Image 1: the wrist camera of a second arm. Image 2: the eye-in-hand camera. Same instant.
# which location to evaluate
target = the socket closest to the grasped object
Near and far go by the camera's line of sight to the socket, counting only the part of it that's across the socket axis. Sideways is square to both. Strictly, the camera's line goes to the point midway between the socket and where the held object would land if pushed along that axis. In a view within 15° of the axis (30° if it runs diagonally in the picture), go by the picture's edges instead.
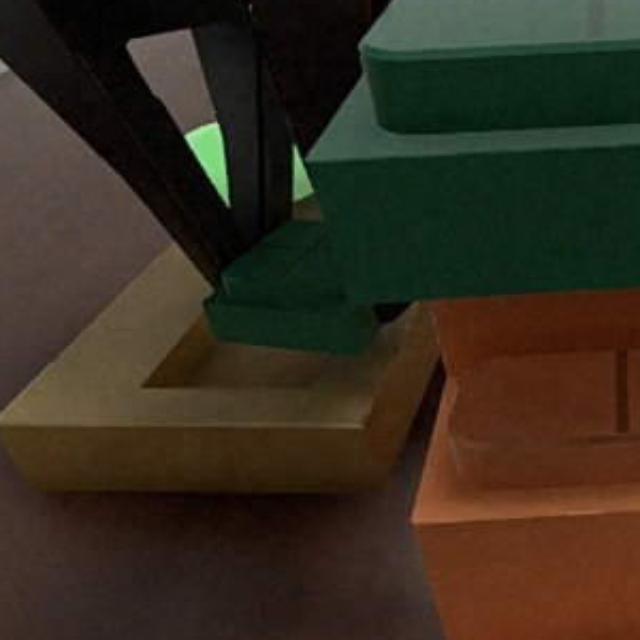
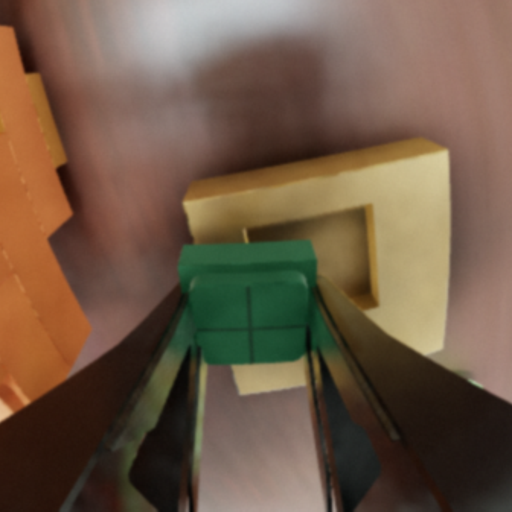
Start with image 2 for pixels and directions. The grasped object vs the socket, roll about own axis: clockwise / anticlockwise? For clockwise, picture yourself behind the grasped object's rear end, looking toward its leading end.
clockwise
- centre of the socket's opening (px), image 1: (262, 334)
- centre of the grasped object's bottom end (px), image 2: (249, 293)
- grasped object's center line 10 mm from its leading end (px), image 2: (250, 317)
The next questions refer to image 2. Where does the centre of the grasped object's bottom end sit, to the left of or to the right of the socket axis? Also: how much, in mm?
left, 19.3 mm
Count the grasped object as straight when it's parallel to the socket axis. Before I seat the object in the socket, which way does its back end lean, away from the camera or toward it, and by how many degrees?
Away from the camera, by 4 degrees.
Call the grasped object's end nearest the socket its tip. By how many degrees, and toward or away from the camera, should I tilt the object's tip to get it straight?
4 degrees, away from the camera.
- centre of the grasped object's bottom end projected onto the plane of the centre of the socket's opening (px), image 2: (248, 272)
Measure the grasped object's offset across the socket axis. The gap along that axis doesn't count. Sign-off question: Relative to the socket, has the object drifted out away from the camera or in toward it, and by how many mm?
In toward the camera, 4.3 mm
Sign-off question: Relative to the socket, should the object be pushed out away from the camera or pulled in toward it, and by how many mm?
Out away from the camera, 4.3 mm
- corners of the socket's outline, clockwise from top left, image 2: (242, 228), (372, 202), (379, 306), (265, 330)
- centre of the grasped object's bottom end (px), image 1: (326, 307)
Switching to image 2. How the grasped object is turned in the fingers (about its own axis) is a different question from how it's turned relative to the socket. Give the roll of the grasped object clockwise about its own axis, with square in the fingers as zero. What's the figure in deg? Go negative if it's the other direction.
1
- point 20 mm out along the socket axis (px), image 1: (234, 260)
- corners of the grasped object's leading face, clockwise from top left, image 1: (214, 341), (300, 265), (426, 276), (357, 356)
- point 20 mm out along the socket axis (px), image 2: (330, 312)
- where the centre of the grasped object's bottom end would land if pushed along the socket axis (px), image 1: (339, 346)
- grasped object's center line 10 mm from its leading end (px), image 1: (315, 266)
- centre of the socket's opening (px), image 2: (316, 272)
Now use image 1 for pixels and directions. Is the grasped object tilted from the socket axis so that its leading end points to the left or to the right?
left
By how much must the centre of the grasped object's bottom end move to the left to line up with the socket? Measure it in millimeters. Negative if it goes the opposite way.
14.0
